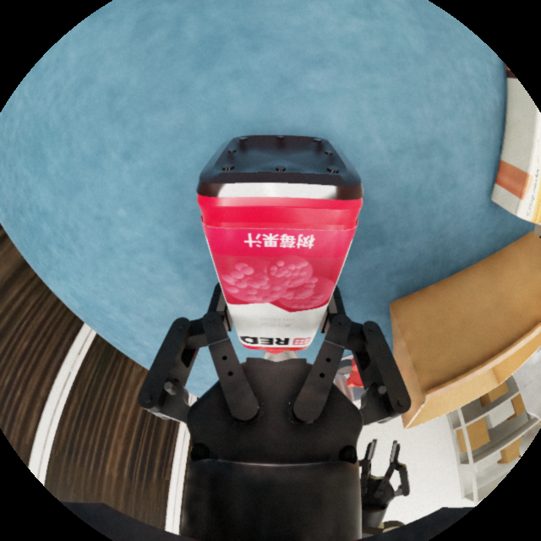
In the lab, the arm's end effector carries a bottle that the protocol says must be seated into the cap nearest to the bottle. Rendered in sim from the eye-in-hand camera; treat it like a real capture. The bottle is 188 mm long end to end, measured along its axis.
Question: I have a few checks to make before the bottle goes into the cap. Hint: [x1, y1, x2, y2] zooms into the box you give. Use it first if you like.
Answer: [190, 250, 350, 410]
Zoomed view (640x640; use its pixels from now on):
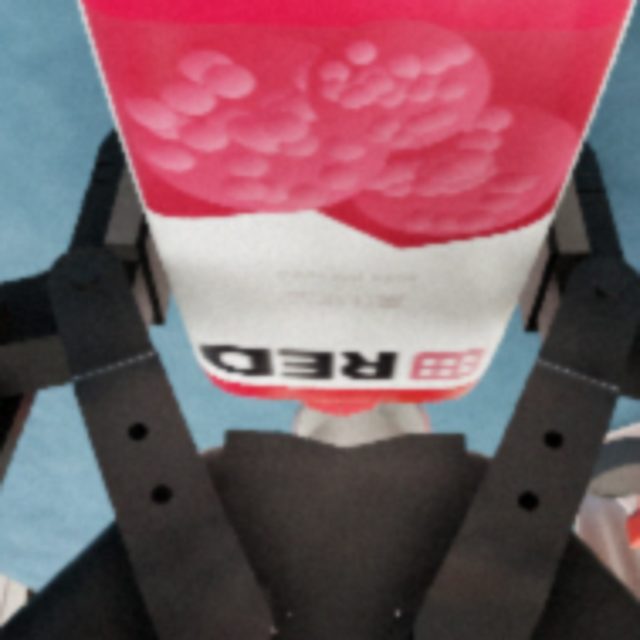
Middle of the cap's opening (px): (361, 431)
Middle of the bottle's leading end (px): (341, 356)
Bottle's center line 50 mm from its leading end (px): (344, 272)
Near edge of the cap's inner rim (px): (358, 488)
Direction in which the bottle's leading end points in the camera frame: [0.01, 0.64, 0.77]
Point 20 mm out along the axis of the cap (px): (364, 396)
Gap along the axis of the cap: 20.0 mm
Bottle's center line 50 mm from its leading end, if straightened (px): (345, 235)
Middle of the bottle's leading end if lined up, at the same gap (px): (364, 396)
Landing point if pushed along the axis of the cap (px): (340, 394)
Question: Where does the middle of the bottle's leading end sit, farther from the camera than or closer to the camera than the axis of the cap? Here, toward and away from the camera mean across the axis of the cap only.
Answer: Farther
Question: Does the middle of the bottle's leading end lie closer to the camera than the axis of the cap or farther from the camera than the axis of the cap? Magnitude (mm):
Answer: Farther, 11.9 mm
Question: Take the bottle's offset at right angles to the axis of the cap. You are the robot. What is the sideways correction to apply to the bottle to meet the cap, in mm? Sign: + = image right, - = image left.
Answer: +6.3 mm
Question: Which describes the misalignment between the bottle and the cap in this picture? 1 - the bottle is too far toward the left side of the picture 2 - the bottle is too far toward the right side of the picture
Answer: 1
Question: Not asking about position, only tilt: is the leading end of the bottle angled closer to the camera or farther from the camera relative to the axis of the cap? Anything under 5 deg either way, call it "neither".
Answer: Farther
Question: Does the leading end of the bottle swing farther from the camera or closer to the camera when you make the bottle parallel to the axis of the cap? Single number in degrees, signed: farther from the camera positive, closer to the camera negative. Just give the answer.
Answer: -11
